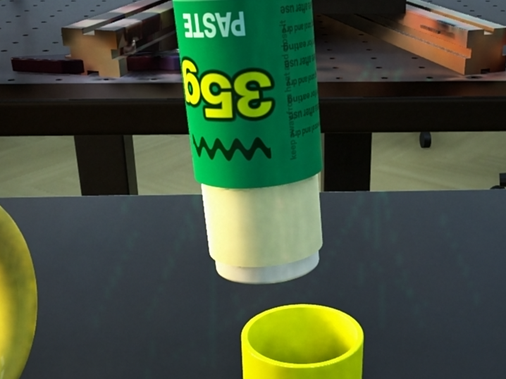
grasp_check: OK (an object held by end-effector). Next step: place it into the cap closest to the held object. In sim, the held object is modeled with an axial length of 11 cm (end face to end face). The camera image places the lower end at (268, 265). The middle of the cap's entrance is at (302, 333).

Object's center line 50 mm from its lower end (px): (248, 54)
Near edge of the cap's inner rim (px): (303, 364)
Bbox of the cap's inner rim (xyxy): [247, 307, 356, 363]
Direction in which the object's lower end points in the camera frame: [0.06, 0.93, 0.36]
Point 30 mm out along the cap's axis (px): (301, 224)
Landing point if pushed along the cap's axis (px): (269, 331)
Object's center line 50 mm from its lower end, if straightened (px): (262, 57)

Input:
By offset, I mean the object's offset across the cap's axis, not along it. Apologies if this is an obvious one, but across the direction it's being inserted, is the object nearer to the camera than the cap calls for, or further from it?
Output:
further

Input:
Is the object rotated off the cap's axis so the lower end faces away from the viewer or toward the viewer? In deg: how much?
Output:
Toward, 5.5°

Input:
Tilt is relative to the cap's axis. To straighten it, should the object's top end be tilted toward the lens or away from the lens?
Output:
Toward the lens, 5.5 degrees.

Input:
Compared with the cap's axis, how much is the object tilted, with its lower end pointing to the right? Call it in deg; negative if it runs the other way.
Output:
3.9

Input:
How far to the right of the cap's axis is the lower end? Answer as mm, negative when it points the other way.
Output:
-8.2

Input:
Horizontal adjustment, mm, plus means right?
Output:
8.2 mm
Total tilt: 6.7°
